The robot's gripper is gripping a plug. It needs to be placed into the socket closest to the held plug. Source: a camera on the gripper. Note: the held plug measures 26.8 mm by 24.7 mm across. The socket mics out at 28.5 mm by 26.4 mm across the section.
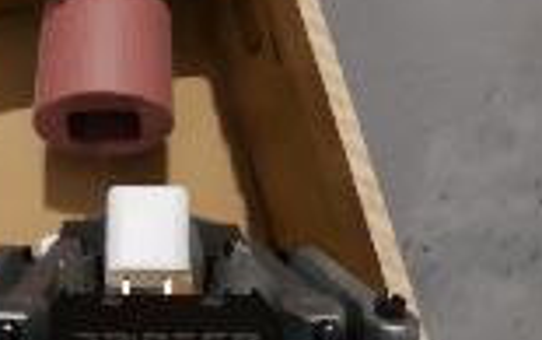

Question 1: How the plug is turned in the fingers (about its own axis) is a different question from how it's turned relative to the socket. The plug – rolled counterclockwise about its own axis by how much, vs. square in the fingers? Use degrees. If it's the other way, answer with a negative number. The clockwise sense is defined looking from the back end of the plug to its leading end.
-1
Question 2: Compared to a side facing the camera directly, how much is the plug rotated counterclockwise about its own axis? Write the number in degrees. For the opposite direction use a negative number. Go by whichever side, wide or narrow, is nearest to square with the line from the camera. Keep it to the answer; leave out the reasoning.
-3
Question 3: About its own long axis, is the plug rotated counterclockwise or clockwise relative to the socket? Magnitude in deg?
4 degrees clockwise
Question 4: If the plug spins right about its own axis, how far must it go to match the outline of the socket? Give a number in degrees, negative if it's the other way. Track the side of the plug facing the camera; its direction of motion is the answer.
-4
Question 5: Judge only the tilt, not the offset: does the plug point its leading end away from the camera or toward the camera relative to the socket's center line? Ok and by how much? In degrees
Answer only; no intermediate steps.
2 degrees toward
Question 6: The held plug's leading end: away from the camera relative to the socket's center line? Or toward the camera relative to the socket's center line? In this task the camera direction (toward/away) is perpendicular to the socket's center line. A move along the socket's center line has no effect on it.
toward
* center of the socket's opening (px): (104,126)
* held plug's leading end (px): (146,195)
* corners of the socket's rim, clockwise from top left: (62,111), (140,109), (142,140), (71,143)
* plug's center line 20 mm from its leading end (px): (146,255)
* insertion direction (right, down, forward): [-0.04, -0.82, 0.57]
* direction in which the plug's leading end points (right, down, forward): [-0.01, -0.84, 0.55]
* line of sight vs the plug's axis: 71 degrees
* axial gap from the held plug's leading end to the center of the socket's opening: 32.2 mm
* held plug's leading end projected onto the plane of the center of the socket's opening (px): (145,112)
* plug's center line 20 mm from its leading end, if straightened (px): (147,254)
